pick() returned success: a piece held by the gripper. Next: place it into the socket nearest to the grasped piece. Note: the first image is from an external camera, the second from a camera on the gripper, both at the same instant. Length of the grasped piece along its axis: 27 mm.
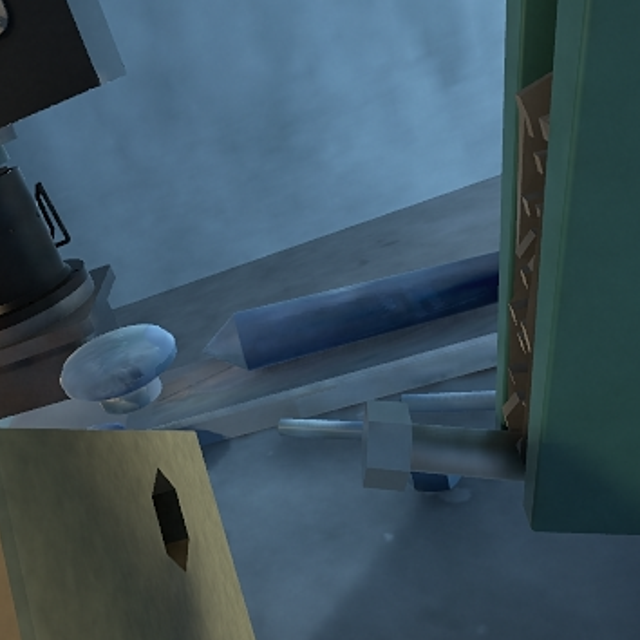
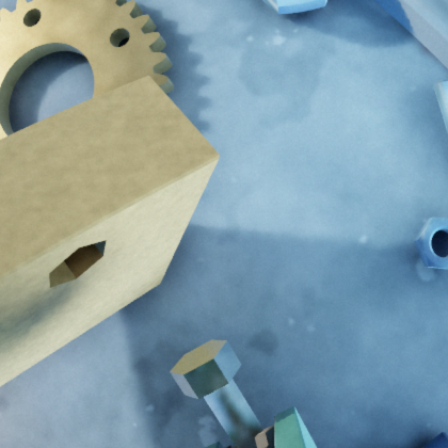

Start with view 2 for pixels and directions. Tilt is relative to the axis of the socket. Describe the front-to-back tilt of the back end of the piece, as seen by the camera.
Leaning away from the camera
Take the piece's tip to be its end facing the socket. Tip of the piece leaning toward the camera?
Yes
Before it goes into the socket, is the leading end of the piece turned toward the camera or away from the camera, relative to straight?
toward
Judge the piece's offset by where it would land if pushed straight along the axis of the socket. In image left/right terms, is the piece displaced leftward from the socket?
No
